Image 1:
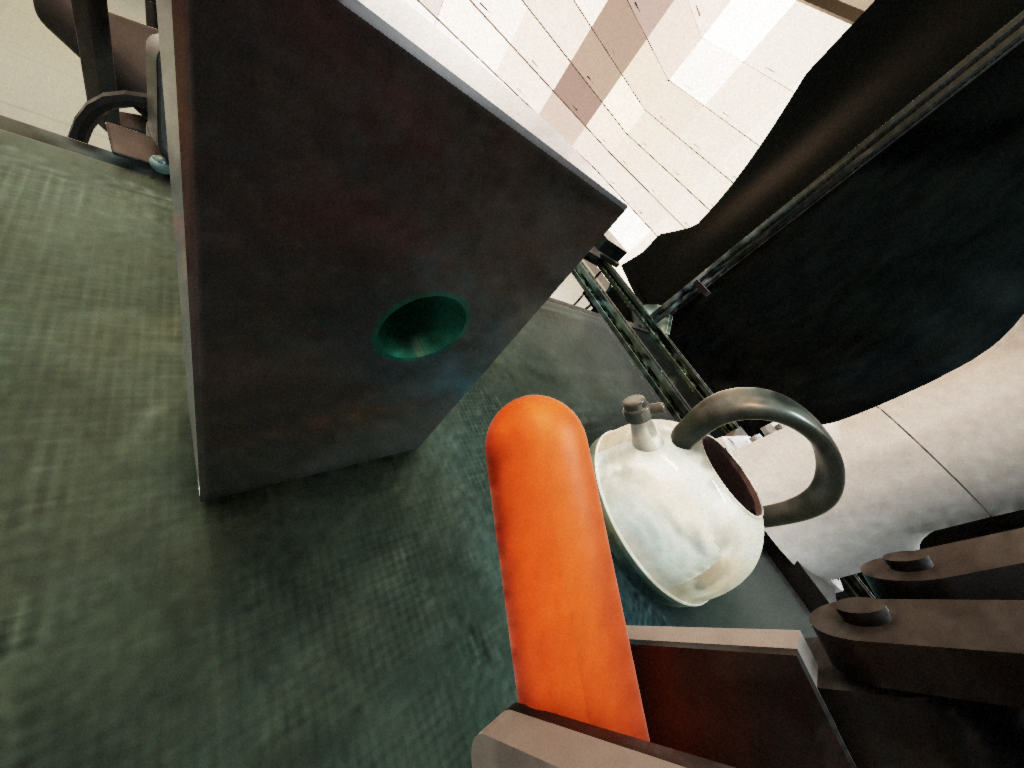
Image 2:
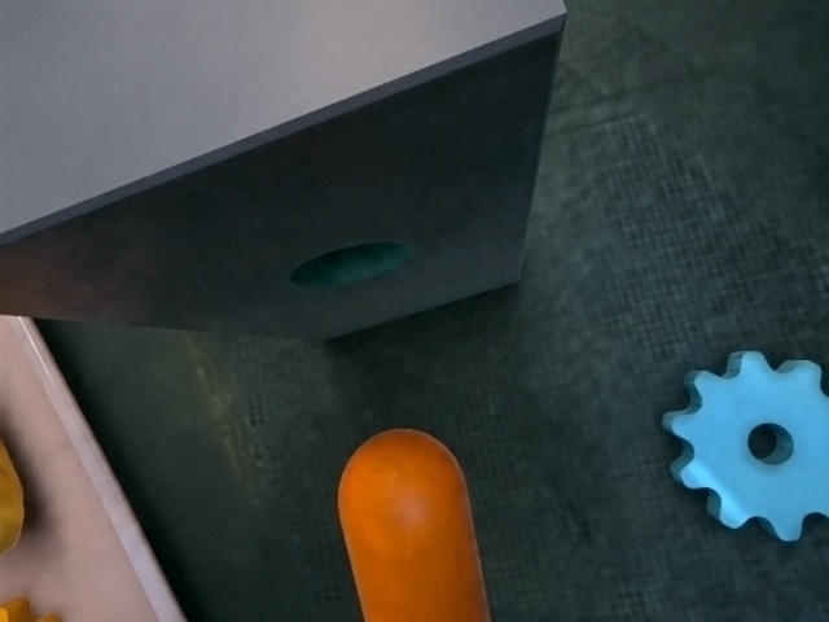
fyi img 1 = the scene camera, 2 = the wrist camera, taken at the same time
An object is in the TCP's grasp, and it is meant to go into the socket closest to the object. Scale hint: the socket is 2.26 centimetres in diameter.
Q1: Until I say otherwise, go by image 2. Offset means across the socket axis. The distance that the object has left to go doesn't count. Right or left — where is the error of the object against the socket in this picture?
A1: Left

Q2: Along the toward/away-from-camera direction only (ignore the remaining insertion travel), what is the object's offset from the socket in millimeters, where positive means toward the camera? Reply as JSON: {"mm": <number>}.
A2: {"mm": 16}

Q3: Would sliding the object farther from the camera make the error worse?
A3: No

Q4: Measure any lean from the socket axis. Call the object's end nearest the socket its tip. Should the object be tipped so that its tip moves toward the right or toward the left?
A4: Its tip should move toward the left.

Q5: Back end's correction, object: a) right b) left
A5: a

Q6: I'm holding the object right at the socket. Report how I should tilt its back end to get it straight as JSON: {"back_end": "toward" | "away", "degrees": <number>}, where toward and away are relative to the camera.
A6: {"back_end": "toward", "degrees": 20.2}
